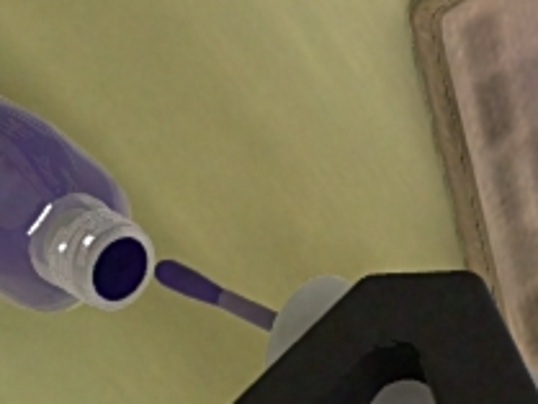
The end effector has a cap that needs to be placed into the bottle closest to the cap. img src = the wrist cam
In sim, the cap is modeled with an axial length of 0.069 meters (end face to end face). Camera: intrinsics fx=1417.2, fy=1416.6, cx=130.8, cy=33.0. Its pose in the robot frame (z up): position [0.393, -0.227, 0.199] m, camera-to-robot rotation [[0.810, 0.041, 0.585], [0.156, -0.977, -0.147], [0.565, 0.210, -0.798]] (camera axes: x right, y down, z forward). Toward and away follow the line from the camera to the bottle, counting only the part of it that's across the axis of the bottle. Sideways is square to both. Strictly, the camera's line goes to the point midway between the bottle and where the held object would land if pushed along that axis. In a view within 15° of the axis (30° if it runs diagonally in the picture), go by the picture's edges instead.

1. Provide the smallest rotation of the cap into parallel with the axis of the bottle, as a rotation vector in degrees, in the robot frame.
[1, -7, 0]

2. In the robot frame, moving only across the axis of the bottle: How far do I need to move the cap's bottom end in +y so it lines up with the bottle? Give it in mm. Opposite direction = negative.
0.3

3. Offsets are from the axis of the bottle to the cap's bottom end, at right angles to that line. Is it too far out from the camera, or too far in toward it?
Too far out from the camera, 6.1 mm.

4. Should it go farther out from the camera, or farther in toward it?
Farther in toward the camera, 6.1 mm.

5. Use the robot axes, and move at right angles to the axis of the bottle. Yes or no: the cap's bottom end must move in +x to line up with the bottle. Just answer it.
No

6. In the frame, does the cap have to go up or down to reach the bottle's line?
It has to go down in the frame.

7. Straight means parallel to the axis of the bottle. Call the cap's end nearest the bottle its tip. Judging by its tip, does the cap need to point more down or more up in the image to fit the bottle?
up

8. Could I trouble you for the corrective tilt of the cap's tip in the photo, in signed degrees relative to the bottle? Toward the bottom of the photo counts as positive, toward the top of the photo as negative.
-4°

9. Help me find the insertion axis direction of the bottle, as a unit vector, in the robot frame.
[0.00, 0.00, -1.00]

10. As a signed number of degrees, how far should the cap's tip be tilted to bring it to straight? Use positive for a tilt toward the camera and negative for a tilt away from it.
-6°

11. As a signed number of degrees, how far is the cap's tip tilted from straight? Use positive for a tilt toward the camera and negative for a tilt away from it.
+6°

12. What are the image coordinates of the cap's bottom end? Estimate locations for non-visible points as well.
[161, 269]

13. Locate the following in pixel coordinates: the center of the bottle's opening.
[120, 269]

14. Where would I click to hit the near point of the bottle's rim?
[98, 256]

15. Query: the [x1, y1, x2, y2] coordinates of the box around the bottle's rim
[93, 238, 147, 300]

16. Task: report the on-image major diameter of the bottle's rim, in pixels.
67 px

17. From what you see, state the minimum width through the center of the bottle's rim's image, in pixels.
50 px

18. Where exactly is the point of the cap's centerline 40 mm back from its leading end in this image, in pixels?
[389, 376]

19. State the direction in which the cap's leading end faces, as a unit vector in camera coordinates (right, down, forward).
[-0.66, -0.20, 0.72]

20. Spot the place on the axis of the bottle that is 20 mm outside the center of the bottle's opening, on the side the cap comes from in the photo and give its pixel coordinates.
[210, 324]

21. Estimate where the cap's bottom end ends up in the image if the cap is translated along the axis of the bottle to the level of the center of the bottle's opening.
[160, 268]

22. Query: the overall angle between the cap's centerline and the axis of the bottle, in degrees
7 degrees
